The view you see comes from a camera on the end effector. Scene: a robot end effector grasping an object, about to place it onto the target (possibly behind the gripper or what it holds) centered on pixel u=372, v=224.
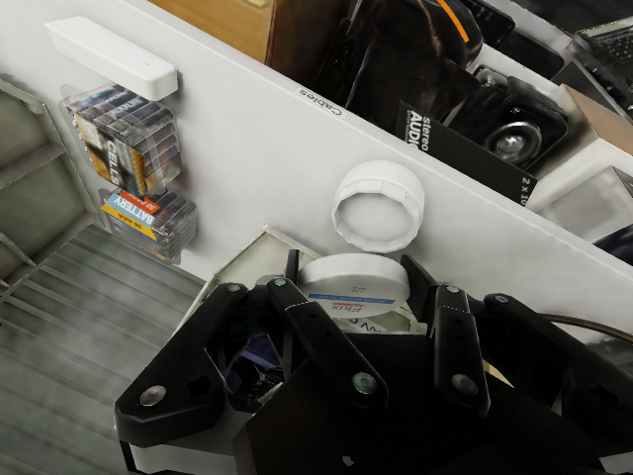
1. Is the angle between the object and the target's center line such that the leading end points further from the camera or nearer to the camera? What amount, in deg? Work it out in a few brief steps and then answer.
Leading end at [350, 279]
10 mm back along its center line: [351, 296]
If it were straight, that would be at [345, 294]
The difference has a component of 0.9 px further from the camera
At about 0.89 px/mm, that's 0.9 / 0.89 = 1.0 mm
Its tail end leans asin(1.0 / 10) = 6° that way, so its leading end points nearer to the camera
So: Nearer, 6°

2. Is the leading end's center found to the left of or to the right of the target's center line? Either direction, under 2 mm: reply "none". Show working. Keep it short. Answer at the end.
Leading end at [350, 279], target at [372, 224]
Gap along the axis ≈ 43.1 mm
Pushed straight on, it lands at [366, 229]
Its miss has a component of 4.4 px to the left
Scale that way ≈ 1.5 px/mm
Offset = 4.4 / 1.5 = 2.9 mm
So: Left

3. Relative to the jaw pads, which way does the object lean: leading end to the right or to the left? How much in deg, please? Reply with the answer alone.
0°

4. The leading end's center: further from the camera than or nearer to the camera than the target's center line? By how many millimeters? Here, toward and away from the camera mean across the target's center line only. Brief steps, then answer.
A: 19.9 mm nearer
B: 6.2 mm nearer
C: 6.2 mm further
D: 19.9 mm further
Leading end at [350, 279], target at [372, 224]
Gap along the axis ≈ 43.1 mm
Pushed straight on, it lands at [366, 229]
Its miss has a component of 6.4 px further from the camera
Scale that way ≈ 1.04 px/mm
Offset = 6.4 / 1.04 = 6.2 mm
So: C

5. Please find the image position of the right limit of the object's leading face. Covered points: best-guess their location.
[404, 281]

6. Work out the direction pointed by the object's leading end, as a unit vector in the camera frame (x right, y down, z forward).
[0.01, -0.82, 0.57]

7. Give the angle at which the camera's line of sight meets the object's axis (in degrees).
65°

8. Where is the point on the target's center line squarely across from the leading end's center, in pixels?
[356, 276]
